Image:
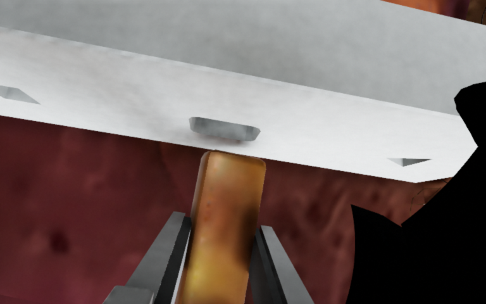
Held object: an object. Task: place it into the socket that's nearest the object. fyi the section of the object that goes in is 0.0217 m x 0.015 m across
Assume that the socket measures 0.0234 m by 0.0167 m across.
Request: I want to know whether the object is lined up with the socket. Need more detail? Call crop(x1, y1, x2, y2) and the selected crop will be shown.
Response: crop(80, 34, 350, 304)
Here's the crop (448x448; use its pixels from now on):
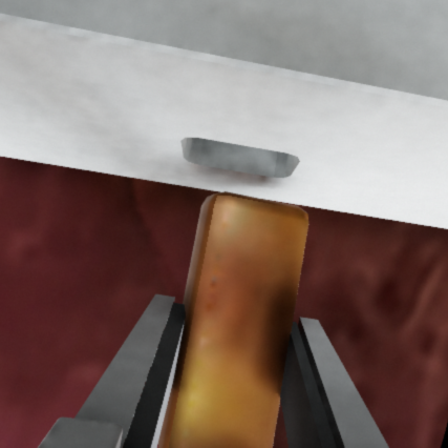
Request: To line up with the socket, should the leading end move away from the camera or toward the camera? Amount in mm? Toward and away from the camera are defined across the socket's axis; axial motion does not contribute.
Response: toward, 6.0 mm
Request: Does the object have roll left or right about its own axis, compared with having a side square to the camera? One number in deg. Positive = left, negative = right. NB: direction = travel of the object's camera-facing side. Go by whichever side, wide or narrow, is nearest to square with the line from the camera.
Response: -15
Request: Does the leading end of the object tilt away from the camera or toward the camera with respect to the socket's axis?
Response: toward
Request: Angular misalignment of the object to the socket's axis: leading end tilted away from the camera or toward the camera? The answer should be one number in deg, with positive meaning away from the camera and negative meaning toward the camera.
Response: -8
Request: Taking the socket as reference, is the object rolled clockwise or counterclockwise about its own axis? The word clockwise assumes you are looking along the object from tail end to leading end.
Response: clockwise
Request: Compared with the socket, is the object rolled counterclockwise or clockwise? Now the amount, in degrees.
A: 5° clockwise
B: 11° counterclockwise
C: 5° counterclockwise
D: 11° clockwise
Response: D
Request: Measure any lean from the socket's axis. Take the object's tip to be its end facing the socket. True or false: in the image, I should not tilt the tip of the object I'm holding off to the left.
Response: False
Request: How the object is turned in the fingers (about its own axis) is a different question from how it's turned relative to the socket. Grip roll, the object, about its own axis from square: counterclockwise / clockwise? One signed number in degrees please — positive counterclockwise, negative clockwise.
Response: -10
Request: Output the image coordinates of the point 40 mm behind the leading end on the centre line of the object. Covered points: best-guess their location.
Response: [223, 393]
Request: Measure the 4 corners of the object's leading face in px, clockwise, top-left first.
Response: [205, 193], [216, 188], [312, 207], [290, 210]
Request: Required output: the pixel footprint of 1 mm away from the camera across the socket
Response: 1.6
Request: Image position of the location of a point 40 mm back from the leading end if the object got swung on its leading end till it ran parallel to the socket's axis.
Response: [228, 401]
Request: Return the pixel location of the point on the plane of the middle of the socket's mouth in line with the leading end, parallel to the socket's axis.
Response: [260, 171]
